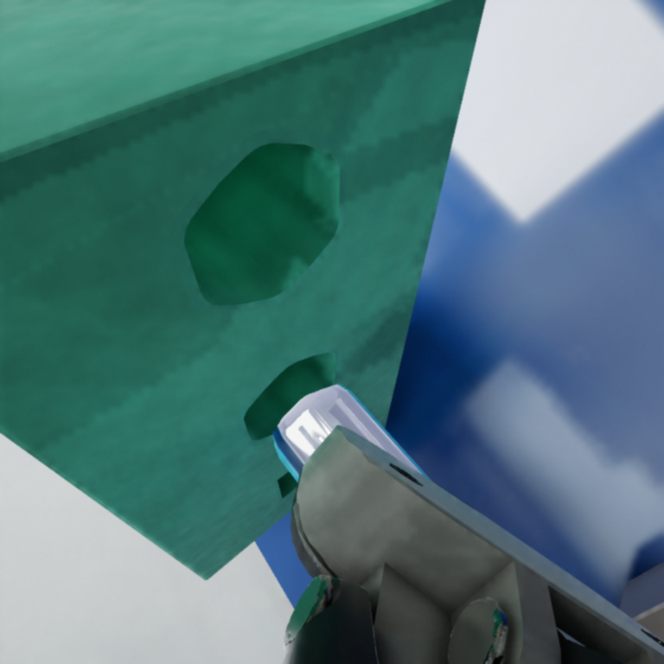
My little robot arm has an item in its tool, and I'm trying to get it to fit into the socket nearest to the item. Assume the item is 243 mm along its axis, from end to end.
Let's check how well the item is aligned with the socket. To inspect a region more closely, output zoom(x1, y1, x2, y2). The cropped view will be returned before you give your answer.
zoom(170, 300, 360, 490)
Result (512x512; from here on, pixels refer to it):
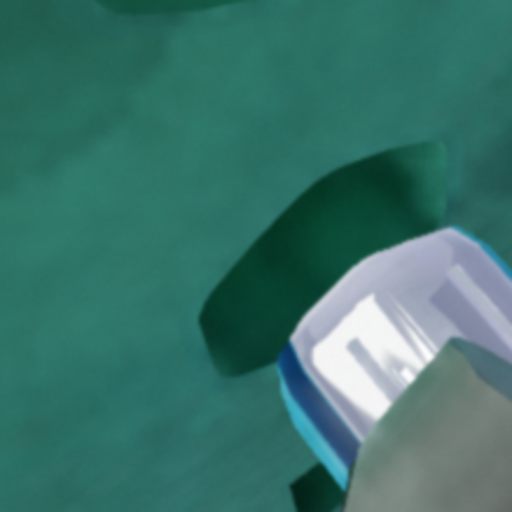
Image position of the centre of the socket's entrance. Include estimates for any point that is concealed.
[332, 261]
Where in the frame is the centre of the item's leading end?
[358, 295]
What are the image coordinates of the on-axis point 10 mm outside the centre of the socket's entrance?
[401, 338]
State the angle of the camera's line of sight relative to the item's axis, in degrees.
71 degrees
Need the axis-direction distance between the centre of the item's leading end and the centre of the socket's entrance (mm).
4.4 mm
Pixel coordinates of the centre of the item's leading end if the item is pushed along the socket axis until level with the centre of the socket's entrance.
[328, 262]
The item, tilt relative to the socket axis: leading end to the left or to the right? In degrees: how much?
right, 2 degrees
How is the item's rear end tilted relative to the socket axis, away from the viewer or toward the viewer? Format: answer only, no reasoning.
away
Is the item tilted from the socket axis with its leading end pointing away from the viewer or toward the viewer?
toward
